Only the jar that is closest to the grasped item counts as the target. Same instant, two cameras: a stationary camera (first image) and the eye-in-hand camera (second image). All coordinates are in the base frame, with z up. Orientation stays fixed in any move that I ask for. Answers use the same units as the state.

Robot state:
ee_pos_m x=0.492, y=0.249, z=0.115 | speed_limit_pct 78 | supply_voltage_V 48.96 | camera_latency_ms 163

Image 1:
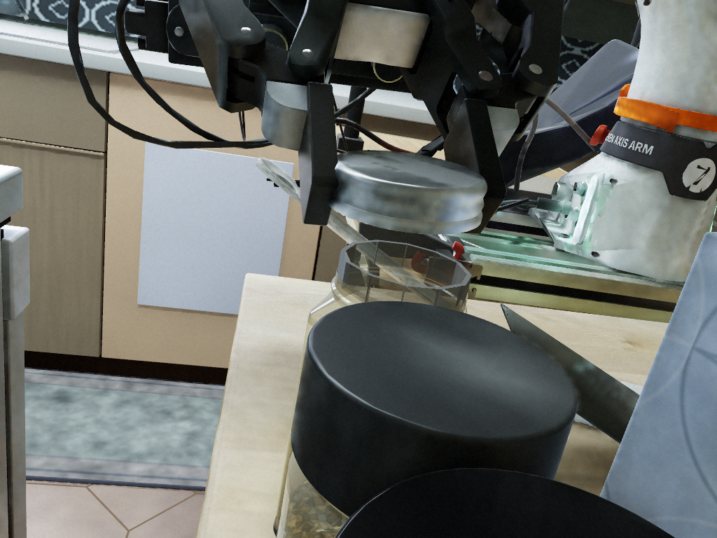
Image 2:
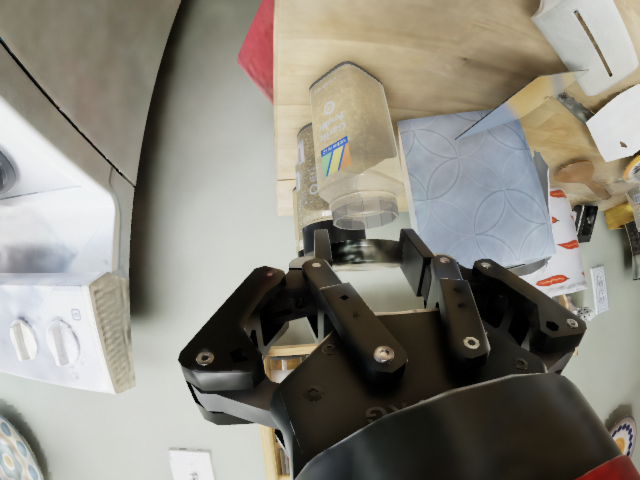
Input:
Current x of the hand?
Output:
0.492
